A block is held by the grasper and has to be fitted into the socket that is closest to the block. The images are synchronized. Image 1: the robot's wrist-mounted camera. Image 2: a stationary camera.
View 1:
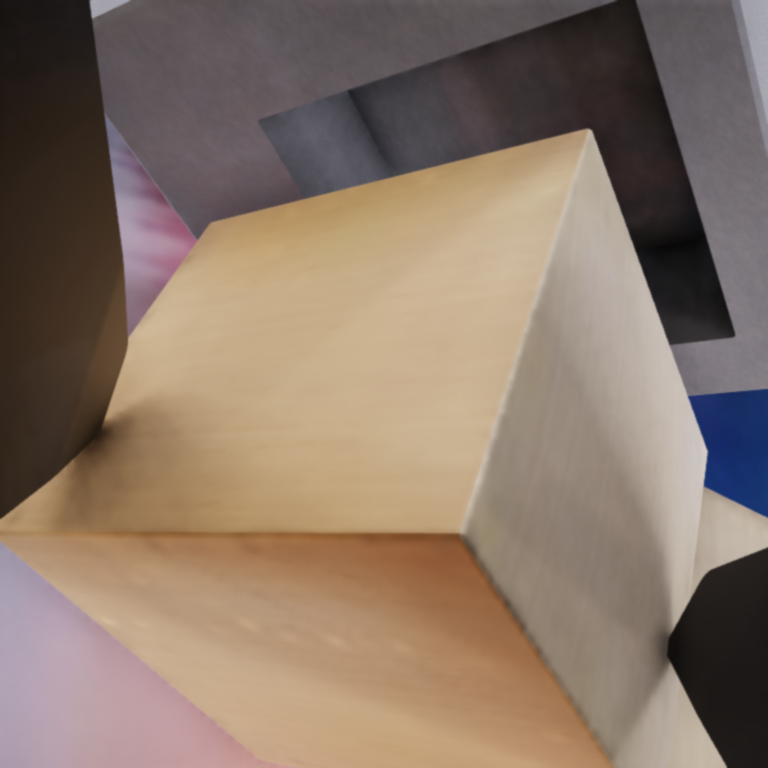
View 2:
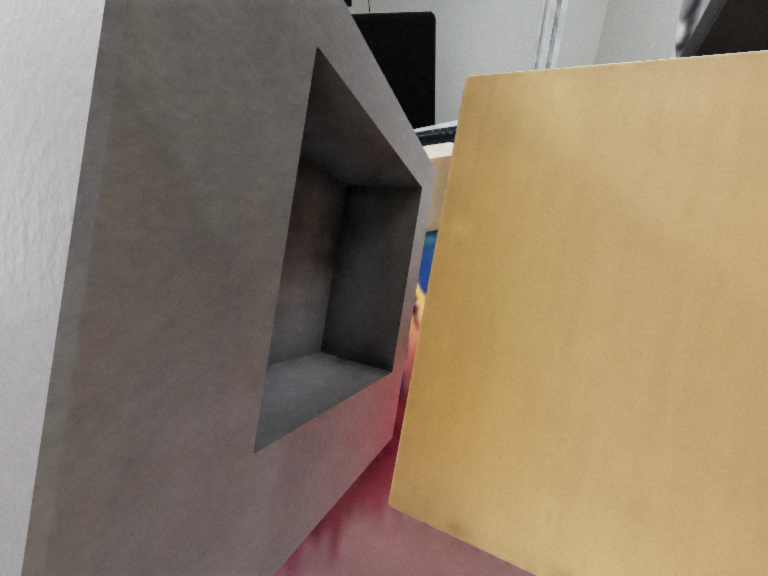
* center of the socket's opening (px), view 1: [498, 229]
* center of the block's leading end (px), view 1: [460, 337]
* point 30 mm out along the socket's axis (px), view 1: [451, 360]
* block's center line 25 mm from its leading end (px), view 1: [411, 466]
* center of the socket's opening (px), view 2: [369, 271]
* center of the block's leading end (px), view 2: [457, 297]
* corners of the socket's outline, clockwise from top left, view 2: [316, 45], [422, 187], [392, 372], [252, 454]
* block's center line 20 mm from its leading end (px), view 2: [558, 315]
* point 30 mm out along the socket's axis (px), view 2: [503, 291]
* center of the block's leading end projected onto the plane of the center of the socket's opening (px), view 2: [373, 283]
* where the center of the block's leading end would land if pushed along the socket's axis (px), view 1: [491, 250]
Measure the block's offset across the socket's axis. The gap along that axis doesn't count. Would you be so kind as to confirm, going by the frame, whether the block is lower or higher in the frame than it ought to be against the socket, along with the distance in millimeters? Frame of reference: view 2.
Lower, 2.8 mm
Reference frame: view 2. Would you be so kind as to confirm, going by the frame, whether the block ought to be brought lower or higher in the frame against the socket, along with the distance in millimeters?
Higher, 2.8 mm
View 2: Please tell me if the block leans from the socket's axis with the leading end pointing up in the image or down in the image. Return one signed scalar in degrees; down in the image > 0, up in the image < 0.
-1
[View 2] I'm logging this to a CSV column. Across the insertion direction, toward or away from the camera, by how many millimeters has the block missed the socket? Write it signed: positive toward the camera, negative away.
-3.7
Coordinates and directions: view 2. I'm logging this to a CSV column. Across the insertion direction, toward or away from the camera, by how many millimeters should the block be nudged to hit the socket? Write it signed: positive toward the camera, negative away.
3.7
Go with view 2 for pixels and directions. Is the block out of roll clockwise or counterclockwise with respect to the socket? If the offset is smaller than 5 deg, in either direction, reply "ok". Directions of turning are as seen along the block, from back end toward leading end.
ok
